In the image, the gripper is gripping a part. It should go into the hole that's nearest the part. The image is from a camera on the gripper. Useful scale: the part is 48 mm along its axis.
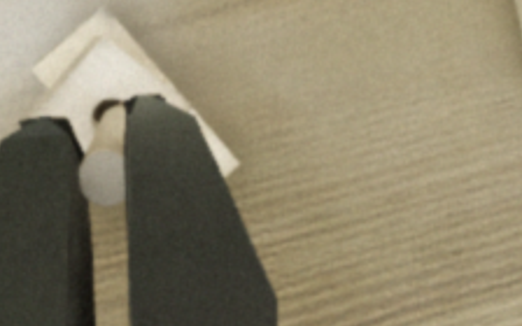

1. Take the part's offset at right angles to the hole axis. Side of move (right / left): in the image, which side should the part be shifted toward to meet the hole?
Left
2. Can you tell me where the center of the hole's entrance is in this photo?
(111,117)
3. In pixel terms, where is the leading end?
(119,124)
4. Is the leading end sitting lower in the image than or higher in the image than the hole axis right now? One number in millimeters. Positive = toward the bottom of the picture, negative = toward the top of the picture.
1
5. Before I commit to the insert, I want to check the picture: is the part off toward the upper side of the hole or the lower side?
It's off toward the lower side in the picture.
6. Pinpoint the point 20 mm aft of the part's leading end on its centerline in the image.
(115,142)
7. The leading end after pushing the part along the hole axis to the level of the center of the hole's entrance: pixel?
(118,121)
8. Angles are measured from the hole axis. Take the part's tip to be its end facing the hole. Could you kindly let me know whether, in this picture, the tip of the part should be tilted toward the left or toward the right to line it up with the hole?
The tip should be tilted toward the left.
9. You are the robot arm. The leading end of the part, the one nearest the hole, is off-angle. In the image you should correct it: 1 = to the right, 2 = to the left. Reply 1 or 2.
2
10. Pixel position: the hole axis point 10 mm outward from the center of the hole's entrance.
(115,124)
